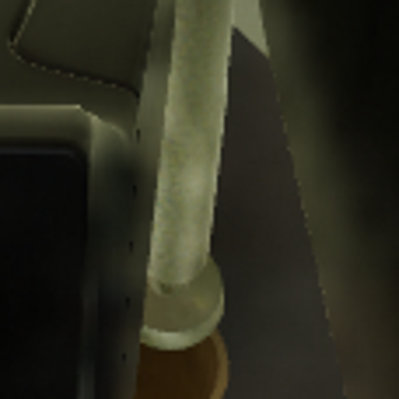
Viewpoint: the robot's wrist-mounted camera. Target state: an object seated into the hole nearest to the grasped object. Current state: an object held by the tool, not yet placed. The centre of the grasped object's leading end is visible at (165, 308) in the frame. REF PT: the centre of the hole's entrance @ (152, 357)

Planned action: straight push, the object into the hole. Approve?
Not yet. Swing the object's back end 5° to the right and 2° further from the camera, pivoting on its leading end. Move the object 4.5 mm nearer to the camera. Then slide it straight in.
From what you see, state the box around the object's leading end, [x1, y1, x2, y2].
[112, 261, 219, 359]
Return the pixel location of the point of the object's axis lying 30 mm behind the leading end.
(187, 87)
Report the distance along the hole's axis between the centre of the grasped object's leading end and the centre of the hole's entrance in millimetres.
1.2 mm
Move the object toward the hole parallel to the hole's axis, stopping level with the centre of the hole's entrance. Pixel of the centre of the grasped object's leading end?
(164, 316)
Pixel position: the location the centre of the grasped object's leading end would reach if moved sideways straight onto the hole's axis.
(154, 349)
